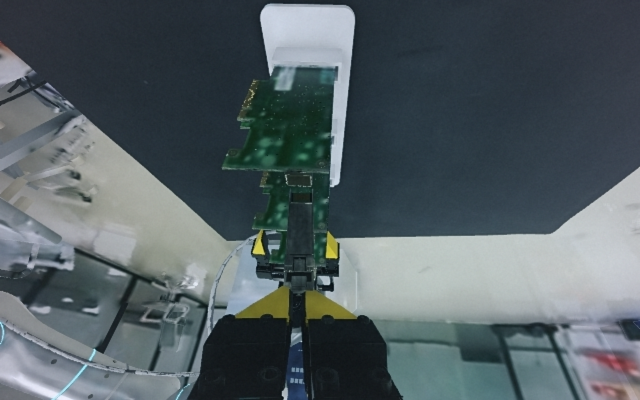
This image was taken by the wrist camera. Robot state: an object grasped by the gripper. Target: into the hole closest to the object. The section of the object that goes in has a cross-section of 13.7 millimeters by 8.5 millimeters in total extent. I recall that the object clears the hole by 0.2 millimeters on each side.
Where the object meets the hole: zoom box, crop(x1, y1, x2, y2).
crop(230, 160, 370, 300)
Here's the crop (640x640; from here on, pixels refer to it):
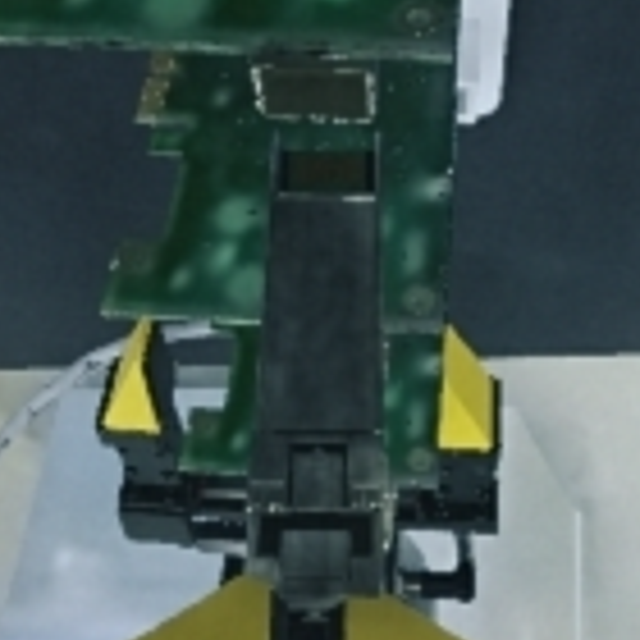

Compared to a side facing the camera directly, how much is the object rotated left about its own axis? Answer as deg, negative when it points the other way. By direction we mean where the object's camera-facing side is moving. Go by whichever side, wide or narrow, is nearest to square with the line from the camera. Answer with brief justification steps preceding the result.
Across its leading end, its midline runs from (274, 144) to (382, 145)
Square to the camera, that would run from (274, 143) to (382, 146)
So it's rolled about 2° left
Answer: 2

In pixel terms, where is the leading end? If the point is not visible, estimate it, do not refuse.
(328, 145)

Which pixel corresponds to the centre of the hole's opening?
(314, 94)

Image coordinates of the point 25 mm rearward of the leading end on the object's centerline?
(323, 323)

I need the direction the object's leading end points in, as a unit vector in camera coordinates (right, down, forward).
[-0.02, -0.83, 0.56]

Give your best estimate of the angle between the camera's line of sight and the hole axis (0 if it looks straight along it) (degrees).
51°

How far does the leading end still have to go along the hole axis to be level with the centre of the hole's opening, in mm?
7.9 mm

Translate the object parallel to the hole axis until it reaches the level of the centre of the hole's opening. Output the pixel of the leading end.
(335, 96)
